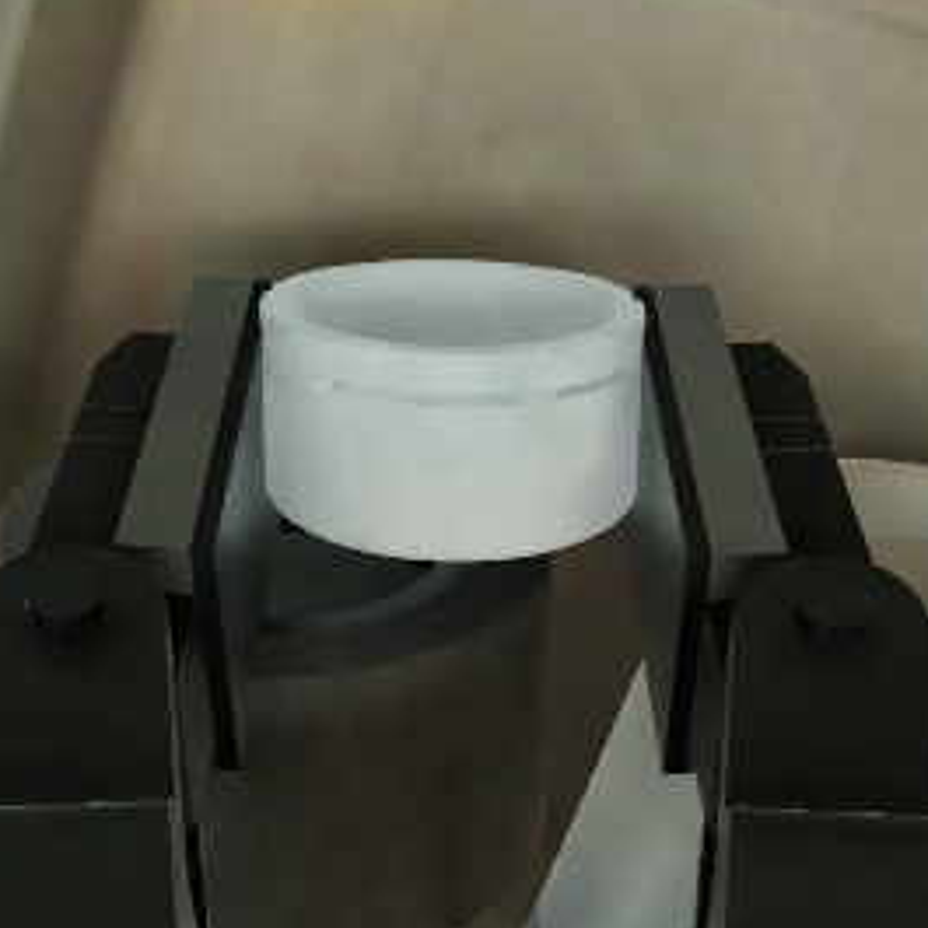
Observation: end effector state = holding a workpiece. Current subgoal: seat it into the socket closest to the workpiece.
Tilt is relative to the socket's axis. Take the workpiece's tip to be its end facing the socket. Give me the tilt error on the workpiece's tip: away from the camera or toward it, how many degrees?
Toward the camera, 7°
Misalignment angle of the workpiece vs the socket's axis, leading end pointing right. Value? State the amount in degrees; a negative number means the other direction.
0
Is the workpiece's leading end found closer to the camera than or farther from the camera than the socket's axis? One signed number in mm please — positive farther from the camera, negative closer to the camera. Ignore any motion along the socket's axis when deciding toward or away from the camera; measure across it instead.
-8.3
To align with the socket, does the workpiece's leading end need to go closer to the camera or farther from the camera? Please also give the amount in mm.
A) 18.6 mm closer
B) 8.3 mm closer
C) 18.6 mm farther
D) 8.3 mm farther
D
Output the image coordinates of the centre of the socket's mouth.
[273, 522]
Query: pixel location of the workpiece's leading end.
[450, 494]
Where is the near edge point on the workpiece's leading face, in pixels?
[464, 567]
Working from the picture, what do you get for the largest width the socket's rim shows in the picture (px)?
357 px
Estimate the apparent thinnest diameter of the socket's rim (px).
173 px
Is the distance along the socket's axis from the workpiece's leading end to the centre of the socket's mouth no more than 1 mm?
no
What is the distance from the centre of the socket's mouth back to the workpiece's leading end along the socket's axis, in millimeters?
7.4 mm
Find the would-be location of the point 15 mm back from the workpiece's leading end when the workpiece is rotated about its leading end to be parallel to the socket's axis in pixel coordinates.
[452, 328]
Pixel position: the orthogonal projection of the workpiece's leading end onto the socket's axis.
[270, 449]
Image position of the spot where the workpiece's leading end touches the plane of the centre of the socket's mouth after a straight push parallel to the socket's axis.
[450, 570]
